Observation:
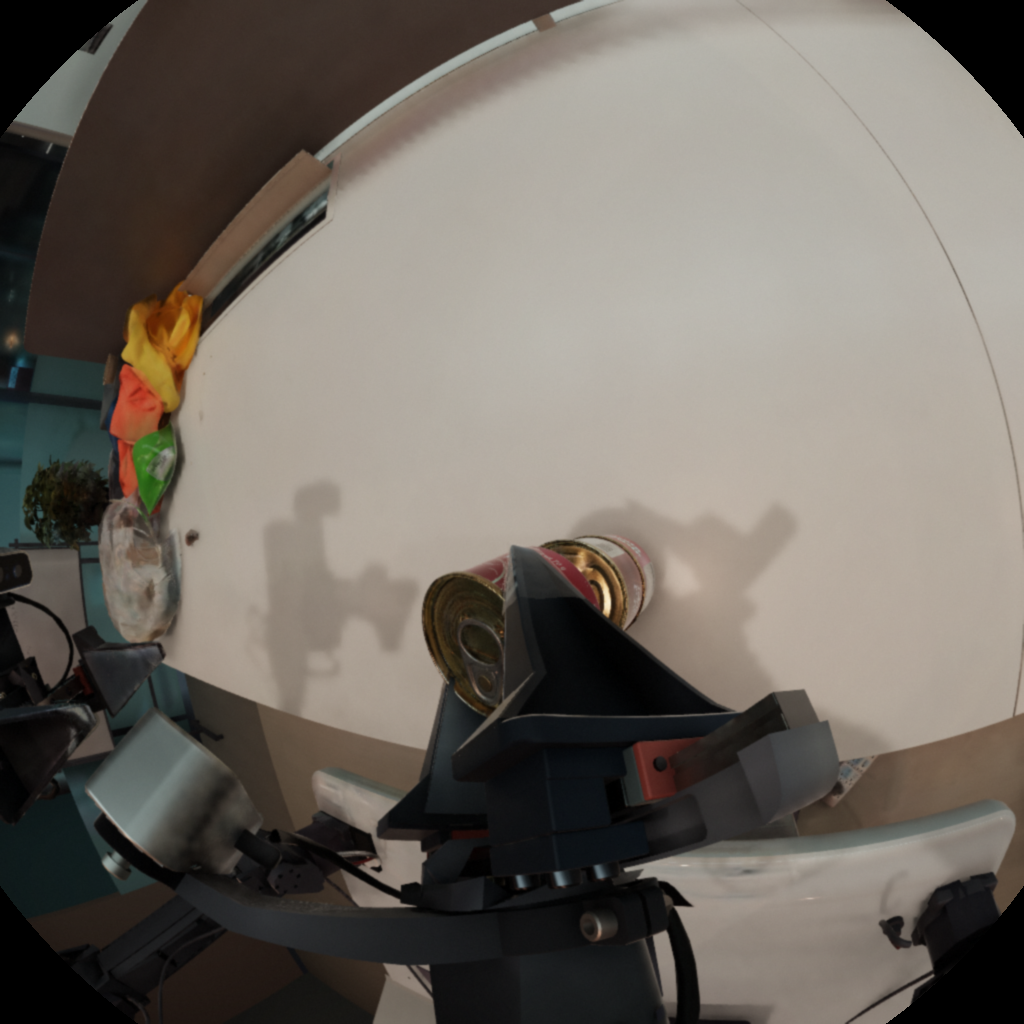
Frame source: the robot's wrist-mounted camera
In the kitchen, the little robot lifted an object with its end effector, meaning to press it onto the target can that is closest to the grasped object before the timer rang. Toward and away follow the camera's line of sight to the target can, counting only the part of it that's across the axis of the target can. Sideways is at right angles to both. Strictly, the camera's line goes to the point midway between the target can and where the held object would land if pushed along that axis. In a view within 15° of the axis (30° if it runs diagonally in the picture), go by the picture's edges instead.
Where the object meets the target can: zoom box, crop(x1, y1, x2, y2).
crop(440, 470, 680, 710)
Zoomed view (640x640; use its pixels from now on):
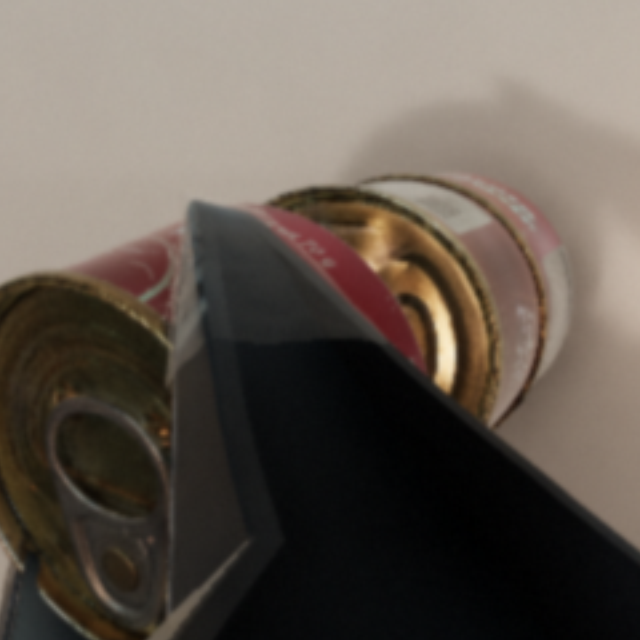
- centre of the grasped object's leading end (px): [283, 375]
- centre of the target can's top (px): [334, 354]
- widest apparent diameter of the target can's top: 336 px
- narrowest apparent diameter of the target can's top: 308 px
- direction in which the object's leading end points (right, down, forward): [0.65, -0.20, 0.73]
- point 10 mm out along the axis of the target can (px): [310, 366]
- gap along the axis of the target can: 19.6 mm
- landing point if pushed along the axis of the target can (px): [333, 351]
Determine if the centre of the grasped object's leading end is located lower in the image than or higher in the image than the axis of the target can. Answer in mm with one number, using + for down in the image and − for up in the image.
-0.5
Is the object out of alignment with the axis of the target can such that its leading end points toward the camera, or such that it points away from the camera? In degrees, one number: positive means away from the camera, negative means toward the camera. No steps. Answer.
-17
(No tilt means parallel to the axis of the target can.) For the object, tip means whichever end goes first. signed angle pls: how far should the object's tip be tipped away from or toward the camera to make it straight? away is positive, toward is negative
+17°
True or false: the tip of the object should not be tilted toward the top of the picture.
True
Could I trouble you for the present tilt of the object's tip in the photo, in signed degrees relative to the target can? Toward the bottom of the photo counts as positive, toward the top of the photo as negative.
-4°
